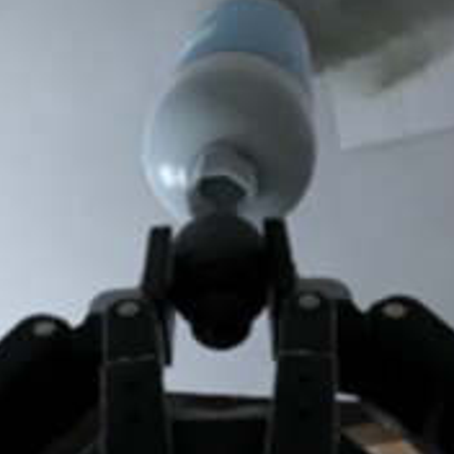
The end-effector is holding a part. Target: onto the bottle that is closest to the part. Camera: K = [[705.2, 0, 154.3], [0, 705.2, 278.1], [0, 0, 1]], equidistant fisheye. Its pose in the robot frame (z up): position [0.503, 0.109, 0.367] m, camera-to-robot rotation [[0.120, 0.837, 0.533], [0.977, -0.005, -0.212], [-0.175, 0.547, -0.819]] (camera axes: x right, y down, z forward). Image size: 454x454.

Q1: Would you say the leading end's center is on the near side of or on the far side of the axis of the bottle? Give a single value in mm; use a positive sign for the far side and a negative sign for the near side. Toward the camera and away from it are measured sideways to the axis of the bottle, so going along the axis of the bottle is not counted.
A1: 4
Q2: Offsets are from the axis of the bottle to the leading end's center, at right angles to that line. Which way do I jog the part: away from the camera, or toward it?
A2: toward
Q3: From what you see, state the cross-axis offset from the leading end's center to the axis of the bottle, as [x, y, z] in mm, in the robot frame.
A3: [-4.7, -1.9, 0.0]
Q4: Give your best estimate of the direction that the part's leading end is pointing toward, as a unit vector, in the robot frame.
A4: [-0.02, -0.11, -0.99]
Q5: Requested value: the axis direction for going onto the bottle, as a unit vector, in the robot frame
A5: [0.00, 0.00, -1.00]
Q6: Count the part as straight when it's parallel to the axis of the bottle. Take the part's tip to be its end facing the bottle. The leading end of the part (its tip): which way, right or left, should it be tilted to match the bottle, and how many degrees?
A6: Right, 6.4°
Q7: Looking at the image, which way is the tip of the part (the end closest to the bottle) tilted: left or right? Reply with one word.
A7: left
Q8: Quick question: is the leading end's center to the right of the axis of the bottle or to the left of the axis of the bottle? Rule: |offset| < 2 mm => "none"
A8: right
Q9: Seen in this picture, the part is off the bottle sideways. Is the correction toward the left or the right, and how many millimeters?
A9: Toward the left, 3 mm
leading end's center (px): (219, 252)
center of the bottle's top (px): (219, 201)
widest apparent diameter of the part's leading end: 95 px
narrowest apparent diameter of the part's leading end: 80 px
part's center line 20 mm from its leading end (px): (220, 292)
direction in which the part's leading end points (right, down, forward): [0.06, -0.56, 0.83]
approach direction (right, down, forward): [0.17, -0.55, 0.82]
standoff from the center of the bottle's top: 23 mm
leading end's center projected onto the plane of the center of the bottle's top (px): (226, 214)
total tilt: 6.5 deg
